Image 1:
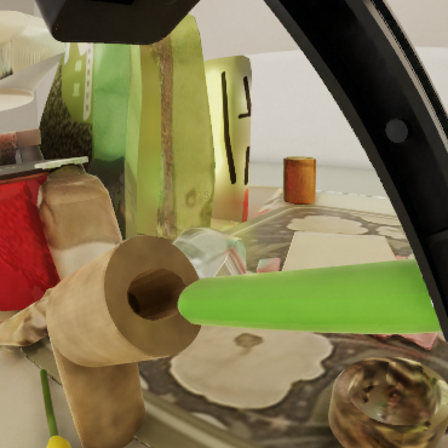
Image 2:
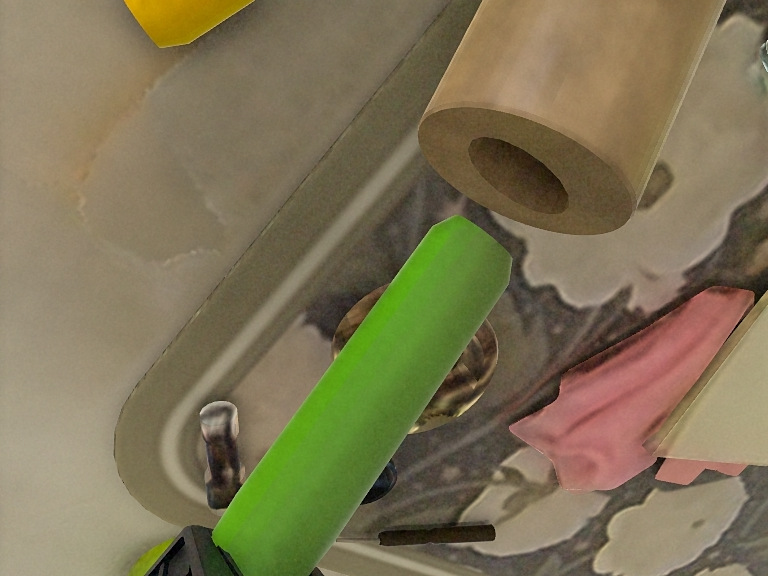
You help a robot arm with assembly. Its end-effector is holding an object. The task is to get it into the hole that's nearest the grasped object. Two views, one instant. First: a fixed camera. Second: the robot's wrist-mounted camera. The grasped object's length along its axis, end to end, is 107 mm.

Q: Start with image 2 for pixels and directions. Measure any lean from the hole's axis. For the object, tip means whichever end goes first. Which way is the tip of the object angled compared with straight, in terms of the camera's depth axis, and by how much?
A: Toward the camera, 9°
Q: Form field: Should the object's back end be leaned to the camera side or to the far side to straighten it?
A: The back end should be leaned 9° to the camera side.
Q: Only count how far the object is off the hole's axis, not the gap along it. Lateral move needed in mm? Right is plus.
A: 0.8 mm
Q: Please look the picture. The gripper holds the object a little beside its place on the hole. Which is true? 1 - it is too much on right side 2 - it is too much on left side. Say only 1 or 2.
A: 2
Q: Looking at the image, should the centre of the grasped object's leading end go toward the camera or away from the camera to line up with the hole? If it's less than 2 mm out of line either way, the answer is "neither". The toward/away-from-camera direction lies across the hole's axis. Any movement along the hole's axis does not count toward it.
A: toward
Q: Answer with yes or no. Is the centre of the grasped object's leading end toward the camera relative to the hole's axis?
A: no
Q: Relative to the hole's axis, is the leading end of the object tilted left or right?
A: right
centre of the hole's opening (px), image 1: [158, 293]
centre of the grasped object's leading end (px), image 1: [195, 300]
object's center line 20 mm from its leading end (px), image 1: [268, 300]
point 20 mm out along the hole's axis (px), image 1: [216, 271]
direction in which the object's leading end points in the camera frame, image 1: [-0.73, 0.10, 0.67]
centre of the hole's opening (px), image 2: [518, 178]
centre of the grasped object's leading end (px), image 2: [484, 237]
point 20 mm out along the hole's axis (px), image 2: [455, 310]
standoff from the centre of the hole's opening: 7.7 mm
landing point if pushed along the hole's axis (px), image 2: [506, 191]
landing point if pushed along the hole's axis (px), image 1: [175, 307]
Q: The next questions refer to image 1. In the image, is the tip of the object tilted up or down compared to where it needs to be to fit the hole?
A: up
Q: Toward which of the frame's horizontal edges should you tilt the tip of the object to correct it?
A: Toward the bottom edge
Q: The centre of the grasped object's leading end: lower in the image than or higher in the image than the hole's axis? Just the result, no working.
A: lower
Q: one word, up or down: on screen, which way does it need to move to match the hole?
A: up
